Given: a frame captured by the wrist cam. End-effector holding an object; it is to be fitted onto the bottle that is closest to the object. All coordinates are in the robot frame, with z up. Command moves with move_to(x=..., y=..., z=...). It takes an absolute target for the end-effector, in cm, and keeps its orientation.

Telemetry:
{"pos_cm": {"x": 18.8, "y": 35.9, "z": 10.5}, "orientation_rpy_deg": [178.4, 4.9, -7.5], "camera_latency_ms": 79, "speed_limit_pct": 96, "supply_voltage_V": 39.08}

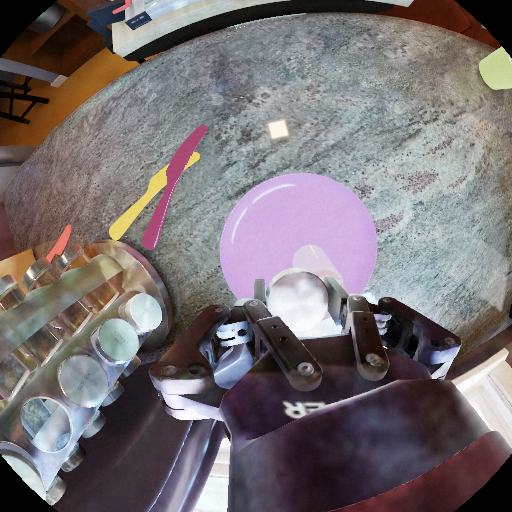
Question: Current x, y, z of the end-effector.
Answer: {"x": 18.8, "y": 35.9, "z": 10.5}

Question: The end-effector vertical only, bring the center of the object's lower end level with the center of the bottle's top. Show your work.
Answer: Now at {"x": 18.8, "y": 35.9, "z": 10.5}
Move by {"x": 0.0, "y": 0.0, "z": -2.2}
x: 18.8 + 0.0 = 18.8
y: 35.9 + 0.0 = 35.9
z: 10.5 - 2.2 = 8.3
So: move_to(x=18.8, y=35.9, z=8.3)

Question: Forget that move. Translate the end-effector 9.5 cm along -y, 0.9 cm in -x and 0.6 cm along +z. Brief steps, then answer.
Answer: Now at {"x": 18.8, "y": 35.9, "z": 10.5}
Move by {"x": -0.9, "y": -9.5, "z": 0.6}
x: 18.8 - 0.9 = 17.9
y: 35.9 - 9.5 = 26.4
z: 10.5 + 0.6 = 11.1
So: move_to(x=17.9, y=26.4, z=11.1)
